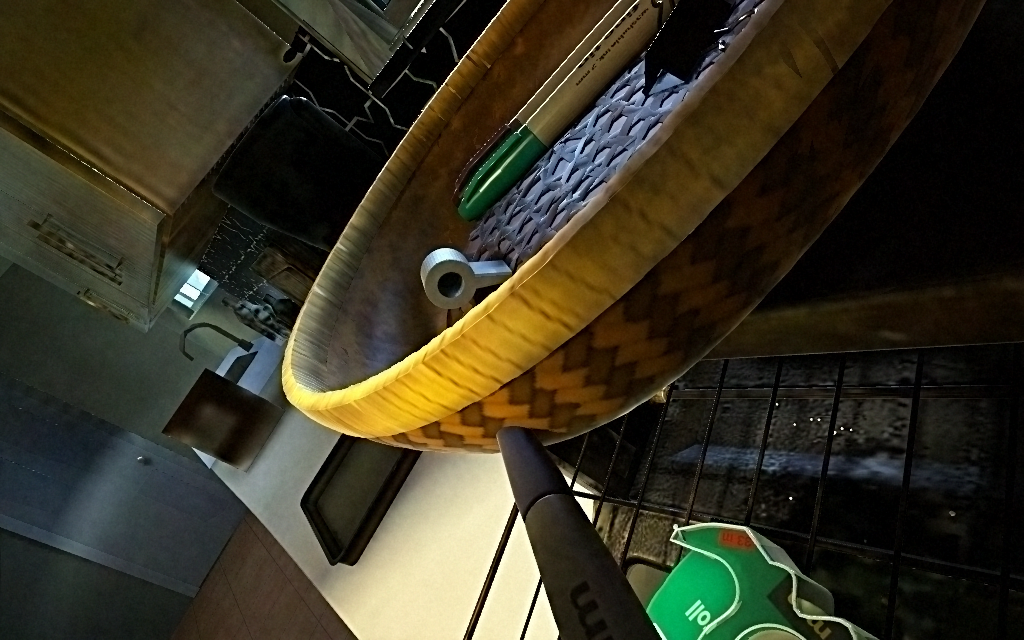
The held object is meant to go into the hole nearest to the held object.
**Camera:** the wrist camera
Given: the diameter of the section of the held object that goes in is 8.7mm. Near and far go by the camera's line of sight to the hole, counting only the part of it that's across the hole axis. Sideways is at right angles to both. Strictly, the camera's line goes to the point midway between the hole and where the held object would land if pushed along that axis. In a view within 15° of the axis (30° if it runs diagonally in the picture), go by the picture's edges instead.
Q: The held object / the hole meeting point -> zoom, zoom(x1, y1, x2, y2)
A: zoom(270, 140, 690, 560)
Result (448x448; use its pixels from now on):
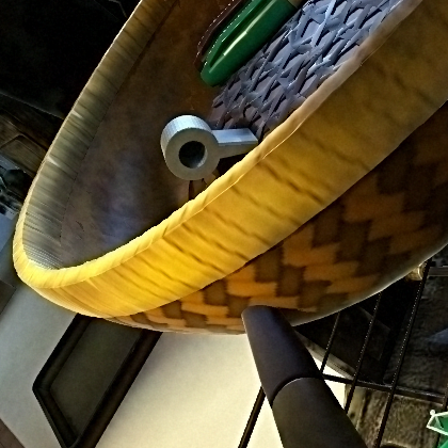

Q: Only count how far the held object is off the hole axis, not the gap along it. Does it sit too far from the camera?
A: No.

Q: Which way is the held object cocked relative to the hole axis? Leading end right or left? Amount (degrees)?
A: left, 1°

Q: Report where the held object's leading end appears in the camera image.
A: (258, 310)

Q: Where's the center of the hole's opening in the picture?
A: (193, 154)

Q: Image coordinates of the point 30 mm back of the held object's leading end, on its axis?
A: (311, 423)

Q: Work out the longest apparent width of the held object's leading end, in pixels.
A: 38 px

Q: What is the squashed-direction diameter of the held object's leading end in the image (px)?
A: 30 px

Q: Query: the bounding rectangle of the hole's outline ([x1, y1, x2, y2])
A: [178, 140, 207, 168]

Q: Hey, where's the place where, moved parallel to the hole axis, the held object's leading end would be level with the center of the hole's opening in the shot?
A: (187, 145)

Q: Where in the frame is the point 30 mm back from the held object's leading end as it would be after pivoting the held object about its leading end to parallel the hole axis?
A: (306, 419)

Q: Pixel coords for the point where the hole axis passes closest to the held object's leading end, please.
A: (268, 324)
